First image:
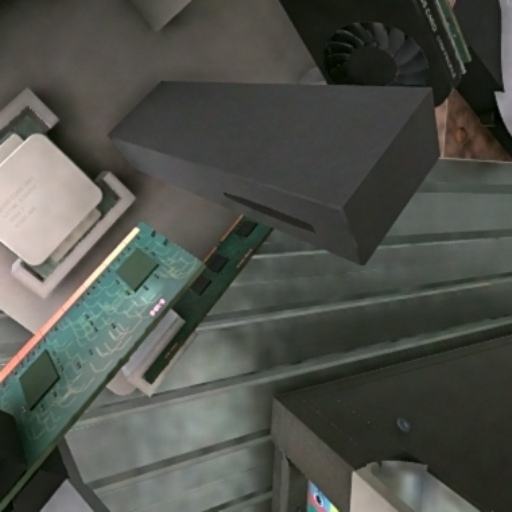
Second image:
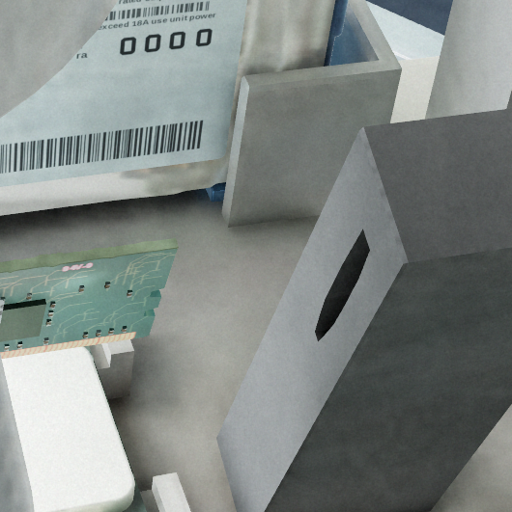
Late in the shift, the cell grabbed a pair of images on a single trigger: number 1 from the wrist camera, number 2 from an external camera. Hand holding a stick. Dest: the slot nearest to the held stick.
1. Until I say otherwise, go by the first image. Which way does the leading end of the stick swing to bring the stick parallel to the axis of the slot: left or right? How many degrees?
1° left

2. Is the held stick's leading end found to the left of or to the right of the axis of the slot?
left

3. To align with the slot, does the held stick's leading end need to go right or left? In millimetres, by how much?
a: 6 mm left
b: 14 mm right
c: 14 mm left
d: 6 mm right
b

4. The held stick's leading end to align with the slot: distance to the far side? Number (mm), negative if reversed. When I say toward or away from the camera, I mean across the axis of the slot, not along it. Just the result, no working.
0

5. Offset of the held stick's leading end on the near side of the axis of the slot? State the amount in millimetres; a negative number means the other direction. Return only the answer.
0

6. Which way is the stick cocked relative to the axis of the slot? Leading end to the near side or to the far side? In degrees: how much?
0°
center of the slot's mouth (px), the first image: (263, 209)
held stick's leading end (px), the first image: (169, 240)
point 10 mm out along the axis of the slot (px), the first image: (242, 236)
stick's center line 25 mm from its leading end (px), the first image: (106, 311)
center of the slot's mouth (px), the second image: (340, 290)
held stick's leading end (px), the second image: (162, 289)
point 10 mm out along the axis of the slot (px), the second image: (278, 300)
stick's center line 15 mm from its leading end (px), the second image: (67, 303)
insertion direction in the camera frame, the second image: [0.94, -0.14, 0.32]
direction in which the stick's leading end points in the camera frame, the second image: [0.94, -0.14, 0.31]
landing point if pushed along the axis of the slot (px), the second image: (308, 268)
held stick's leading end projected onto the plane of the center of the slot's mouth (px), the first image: (223, 178)

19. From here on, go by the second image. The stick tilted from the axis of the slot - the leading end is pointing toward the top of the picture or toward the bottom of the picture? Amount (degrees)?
0°
